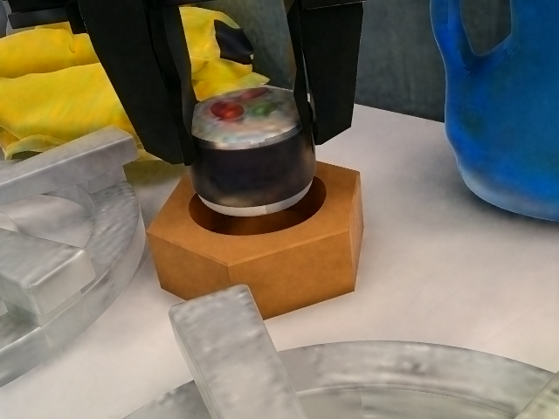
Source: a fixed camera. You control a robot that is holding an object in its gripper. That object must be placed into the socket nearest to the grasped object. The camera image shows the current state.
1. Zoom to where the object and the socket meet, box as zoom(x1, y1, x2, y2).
zoom(120, 30, 380, 290)
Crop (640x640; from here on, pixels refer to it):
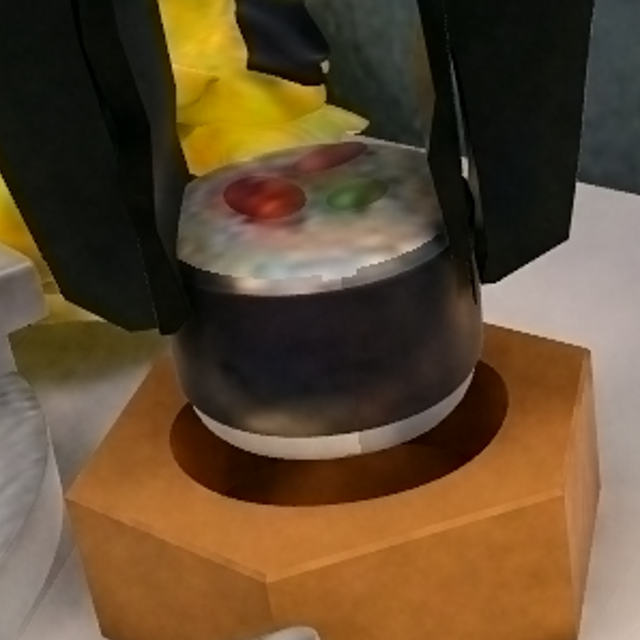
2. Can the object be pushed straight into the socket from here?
Not yet. Tilt the object's top 3.8 deg away from the camera, pivoting on its lower end. Move the object 3.3 mm toward the camera. Then guide it straight in.
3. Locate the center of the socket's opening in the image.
(336, 416)
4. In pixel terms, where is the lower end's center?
(333, 389)
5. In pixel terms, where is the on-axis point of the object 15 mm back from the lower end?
(313, 270)
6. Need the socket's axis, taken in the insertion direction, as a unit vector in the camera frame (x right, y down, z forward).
[0.13, 0.86, 0.49]
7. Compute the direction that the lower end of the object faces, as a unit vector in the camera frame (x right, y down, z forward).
[0.12, 0.83, 0.55]
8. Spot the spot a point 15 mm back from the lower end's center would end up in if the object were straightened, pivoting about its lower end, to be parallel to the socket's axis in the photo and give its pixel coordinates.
(312, 267)
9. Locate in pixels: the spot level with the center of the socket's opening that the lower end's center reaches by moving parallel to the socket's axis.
(335, 402)
